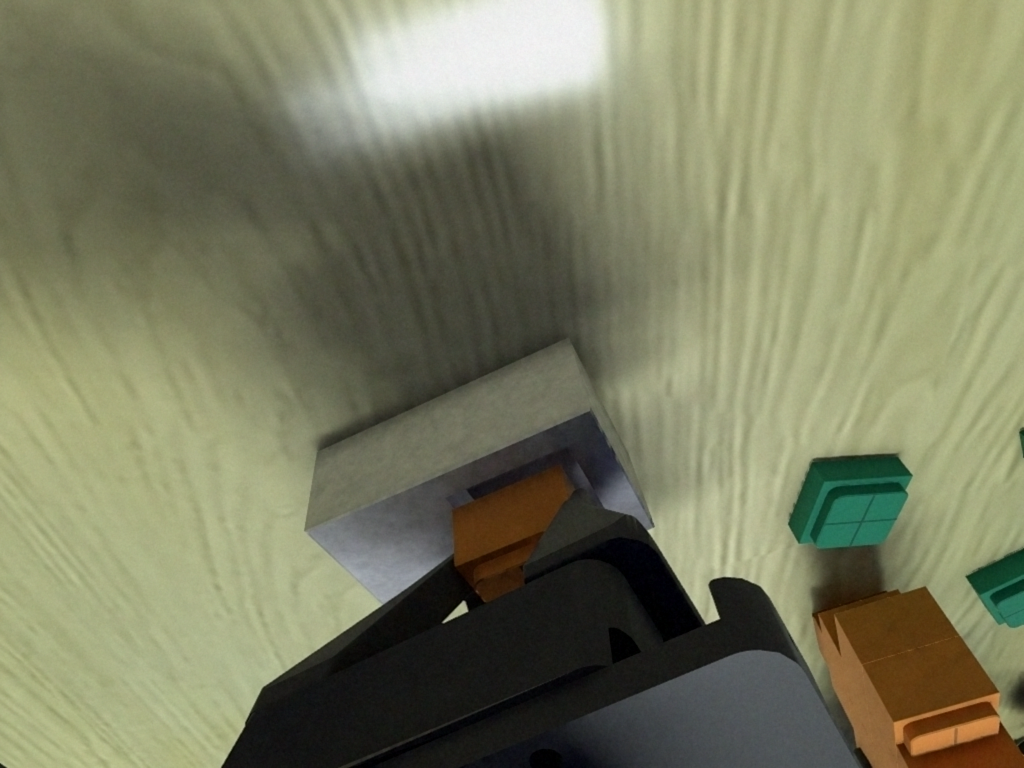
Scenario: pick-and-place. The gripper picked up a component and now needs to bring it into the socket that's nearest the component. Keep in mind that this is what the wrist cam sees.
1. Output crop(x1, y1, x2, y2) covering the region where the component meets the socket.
crop(320, 320, 670, 670)
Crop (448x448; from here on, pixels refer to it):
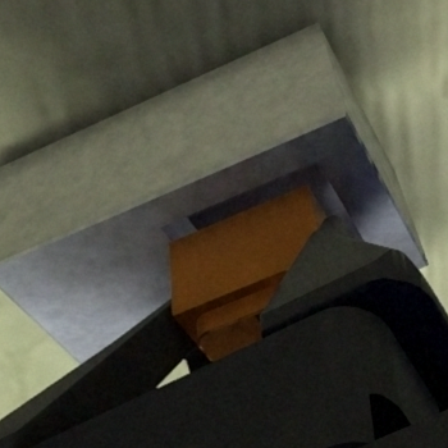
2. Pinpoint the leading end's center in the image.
[268, 260]
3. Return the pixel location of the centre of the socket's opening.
[273, 246]
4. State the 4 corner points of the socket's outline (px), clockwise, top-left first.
[160, 227], [316, 161], [377, 263], [235, 319]
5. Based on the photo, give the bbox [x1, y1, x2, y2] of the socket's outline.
[160, 161, 377, 319]
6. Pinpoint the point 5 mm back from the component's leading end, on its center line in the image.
[271, 278]
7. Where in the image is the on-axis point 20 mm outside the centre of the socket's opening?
[286, 322]
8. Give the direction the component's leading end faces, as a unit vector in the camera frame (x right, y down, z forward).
[-0.11, -0.58, 0.81]
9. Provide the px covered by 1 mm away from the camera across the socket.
3.2
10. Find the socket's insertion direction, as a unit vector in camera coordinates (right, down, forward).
[-0.11, -0.60, 0.79]
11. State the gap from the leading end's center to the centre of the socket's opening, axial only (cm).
0.17
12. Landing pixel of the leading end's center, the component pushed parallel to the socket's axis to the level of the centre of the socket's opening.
[267, 254]
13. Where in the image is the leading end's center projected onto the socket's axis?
[274, 252]
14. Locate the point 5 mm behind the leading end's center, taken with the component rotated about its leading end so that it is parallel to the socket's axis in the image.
[271, 278]
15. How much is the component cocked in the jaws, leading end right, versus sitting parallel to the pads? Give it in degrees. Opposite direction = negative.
0
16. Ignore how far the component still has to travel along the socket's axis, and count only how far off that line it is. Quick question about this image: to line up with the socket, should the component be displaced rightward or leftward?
It should be displaced rightward.
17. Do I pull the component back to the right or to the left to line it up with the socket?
right
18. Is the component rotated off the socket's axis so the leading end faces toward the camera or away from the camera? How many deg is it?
2° away
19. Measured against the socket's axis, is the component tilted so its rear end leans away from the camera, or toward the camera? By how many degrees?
2° toward
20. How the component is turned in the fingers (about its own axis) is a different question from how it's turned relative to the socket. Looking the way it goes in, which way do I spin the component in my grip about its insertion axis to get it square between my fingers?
Counterclockwise
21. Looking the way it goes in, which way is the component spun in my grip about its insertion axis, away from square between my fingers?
Clockwise
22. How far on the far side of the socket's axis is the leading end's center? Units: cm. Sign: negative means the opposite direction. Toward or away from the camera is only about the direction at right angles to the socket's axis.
0.23
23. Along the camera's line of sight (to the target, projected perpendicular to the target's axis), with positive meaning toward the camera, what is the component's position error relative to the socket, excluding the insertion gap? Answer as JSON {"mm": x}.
{"mm": -2.3}
